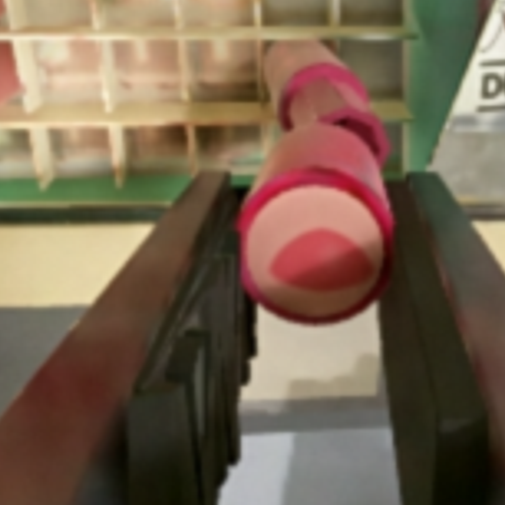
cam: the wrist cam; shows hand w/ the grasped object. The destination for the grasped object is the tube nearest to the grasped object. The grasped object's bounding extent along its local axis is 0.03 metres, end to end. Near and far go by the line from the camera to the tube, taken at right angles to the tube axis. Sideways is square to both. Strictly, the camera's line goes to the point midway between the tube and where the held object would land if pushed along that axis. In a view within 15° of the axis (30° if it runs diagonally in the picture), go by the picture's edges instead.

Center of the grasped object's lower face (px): (319, 183)
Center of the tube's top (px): (347, 149)
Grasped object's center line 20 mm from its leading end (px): (316, 223)
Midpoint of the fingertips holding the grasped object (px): (317, 248)
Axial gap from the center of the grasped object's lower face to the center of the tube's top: 4 mm
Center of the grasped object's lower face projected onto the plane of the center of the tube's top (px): (316, 174)
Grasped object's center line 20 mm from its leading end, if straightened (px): (340, 235)
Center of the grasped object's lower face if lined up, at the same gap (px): (352, 157)
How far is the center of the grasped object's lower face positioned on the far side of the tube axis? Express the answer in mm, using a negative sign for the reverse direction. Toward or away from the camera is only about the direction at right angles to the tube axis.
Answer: 1
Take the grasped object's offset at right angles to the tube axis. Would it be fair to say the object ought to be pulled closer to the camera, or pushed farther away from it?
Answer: pulled
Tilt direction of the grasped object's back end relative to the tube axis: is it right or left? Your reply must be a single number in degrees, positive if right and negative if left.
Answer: -5.2
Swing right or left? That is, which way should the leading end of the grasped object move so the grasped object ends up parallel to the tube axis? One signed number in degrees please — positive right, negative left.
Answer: -5.2
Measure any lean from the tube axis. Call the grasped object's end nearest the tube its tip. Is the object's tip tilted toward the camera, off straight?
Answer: No.
